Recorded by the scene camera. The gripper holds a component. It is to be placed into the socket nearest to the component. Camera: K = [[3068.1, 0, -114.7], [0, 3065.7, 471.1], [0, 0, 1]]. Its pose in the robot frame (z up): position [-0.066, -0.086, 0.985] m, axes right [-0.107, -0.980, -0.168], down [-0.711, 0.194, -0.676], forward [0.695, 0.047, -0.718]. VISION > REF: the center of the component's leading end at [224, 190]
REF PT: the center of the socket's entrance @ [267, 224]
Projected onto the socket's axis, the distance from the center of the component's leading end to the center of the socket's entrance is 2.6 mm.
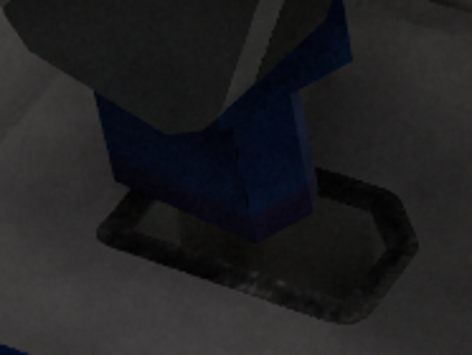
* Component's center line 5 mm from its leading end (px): [212, 132]
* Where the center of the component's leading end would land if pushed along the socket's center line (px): [227, 215]
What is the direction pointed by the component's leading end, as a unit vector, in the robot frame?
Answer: [-0.24, -0.05, -0.97]
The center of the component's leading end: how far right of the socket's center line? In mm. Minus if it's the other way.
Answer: -2.9
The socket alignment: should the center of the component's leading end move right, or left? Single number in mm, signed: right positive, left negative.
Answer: 2.9
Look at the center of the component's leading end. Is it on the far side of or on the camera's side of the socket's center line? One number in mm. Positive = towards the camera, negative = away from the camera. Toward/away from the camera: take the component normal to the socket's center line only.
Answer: -1.6
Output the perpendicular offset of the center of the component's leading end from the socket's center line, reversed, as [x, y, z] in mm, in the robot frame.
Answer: [-1.9, -2.7, 0.0]
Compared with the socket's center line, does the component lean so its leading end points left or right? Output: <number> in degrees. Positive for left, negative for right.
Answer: -4
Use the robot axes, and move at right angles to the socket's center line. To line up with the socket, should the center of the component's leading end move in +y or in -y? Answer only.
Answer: -y
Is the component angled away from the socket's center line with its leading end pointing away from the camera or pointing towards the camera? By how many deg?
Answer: Towards, 14°
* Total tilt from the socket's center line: 14°
